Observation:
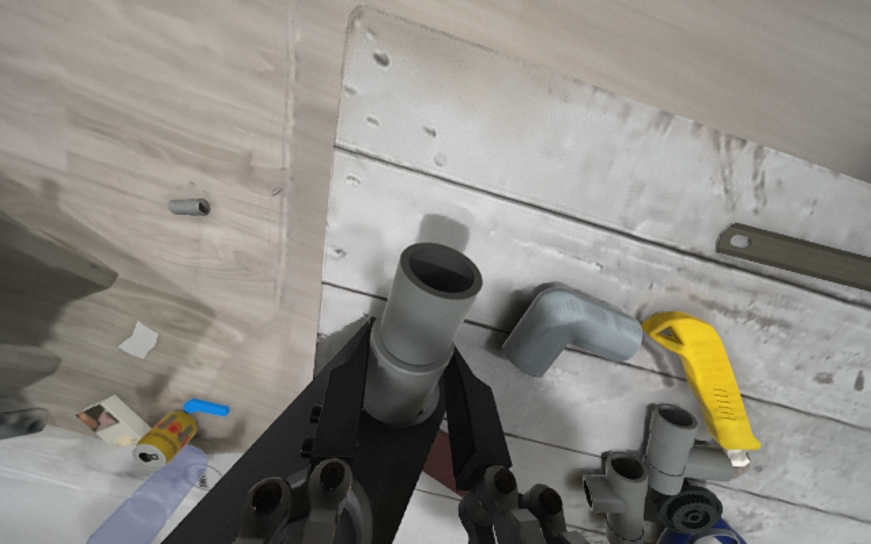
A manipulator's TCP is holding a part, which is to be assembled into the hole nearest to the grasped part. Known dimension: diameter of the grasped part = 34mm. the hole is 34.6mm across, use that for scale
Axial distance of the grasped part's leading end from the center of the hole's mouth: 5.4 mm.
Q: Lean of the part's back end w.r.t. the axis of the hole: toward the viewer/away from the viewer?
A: toward

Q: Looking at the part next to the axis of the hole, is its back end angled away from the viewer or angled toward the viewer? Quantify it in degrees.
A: 2° toward

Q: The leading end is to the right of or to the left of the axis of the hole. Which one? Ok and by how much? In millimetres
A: 3.2 mm left

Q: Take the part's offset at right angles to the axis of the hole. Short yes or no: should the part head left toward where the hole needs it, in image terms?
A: No

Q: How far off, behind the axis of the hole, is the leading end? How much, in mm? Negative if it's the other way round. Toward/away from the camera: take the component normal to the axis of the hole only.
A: -5.6

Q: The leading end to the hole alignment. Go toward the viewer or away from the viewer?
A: away

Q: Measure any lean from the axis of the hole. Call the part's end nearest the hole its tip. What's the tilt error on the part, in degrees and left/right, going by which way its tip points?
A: 2° left

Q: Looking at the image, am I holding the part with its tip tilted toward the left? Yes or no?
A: Yes
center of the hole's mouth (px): (400, 386)
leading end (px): (393, 387)
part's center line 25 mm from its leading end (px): (405, 358)
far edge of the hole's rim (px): (409, 359)
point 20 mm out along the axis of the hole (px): (408, 362)
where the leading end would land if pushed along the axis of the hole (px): (391, 393)
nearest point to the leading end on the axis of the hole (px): (402, 380)
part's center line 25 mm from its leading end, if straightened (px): (403, 355)
